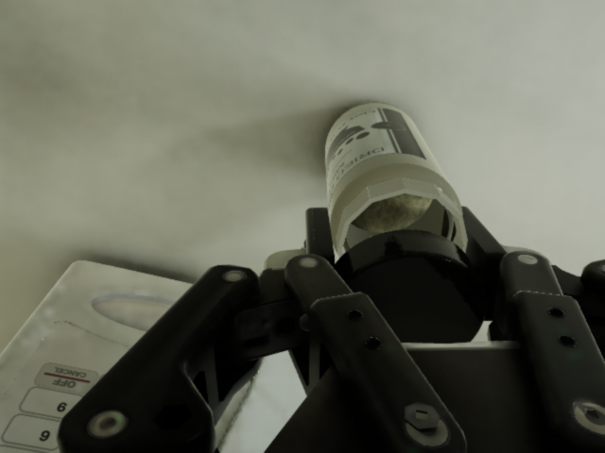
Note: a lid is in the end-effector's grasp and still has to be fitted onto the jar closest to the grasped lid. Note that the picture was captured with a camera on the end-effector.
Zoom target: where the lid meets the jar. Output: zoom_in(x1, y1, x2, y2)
zoom_in(280, 140, 550, 410)
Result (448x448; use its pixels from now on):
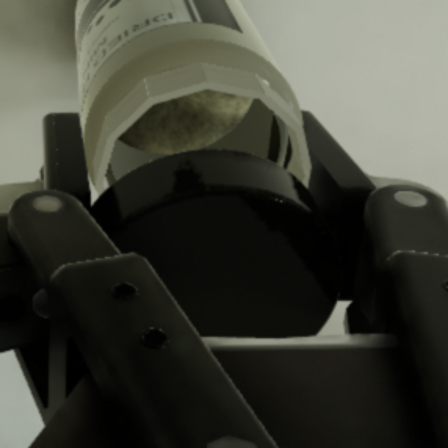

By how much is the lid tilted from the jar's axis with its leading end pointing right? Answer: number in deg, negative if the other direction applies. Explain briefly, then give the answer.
Leading end at (197,252)
10 mm back along its center line: (207,290)
If it were straight, that would be at (206,287)
The difference has a component of 1.0 px right
At about 5.98 px/mm, that's 1.0 / 5.98 = 0.2 mm
Its back end leans asin(0.2 / 10) = 1° that way, so its leading end points left
=> -1

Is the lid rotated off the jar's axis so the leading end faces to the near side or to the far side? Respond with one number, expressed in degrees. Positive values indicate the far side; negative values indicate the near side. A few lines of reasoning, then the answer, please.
If it were straight, the lid would be seen about 37° from end-on
It's seen about 41° from end-on
Its back end leans 41 - 37 = 4° to the far side, so its leading end points to the near side
=> -4

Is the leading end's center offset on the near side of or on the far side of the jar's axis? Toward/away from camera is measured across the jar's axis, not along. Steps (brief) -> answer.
Leading end at (197,252), jar at (203,180)
Gap along the axis ≈ 6.3 mm
Pushed straight on, it lands at (192,232)
Its miss has a component of 47.3 px to the far side
Scale that way ≈ 4.57 px/mm
Offset = 47.3 / 4.57 = 10.4 mm
=> Far side

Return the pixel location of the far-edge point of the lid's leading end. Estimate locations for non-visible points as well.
(221,336)

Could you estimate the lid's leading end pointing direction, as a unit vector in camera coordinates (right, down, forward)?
[-0.02, -0.54, 0.84]

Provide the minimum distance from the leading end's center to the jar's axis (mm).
11.3
